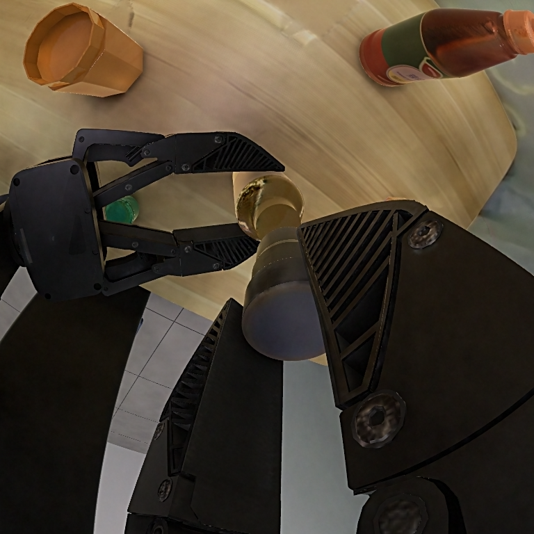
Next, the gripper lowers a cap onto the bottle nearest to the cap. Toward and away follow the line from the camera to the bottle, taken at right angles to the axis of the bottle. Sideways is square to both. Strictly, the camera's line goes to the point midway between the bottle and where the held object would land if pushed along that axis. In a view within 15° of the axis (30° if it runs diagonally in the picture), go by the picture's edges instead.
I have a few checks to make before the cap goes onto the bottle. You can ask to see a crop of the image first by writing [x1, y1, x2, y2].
[200, 130, 400, 330]
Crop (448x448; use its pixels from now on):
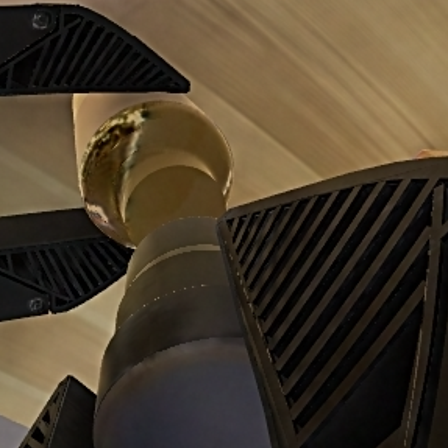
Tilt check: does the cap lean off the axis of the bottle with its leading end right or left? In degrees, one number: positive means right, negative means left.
7
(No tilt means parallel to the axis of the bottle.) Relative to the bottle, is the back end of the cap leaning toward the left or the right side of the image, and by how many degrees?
Toward the left side, 7 degrees
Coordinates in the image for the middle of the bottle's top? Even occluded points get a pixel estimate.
(176, 215)
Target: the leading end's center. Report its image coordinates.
(195, 279)
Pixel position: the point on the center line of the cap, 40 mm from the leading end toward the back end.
(216, 417)
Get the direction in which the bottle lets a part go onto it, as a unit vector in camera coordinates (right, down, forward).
[-0.14, -0.50, 0.85]
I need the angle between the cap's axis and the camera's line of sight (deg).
28 deg
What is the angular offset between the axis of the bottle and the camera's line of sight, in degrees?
24 deg
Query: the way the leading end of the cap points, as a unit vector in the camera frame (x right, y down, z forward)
[-0.01, -0.51, 0.86]
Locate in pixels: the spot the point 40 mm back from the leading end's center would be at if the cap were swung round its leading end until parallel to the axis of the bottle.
(254, 414)
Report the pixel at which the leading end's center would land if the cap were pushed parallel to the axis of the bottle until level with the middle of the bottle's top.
(168, 218)
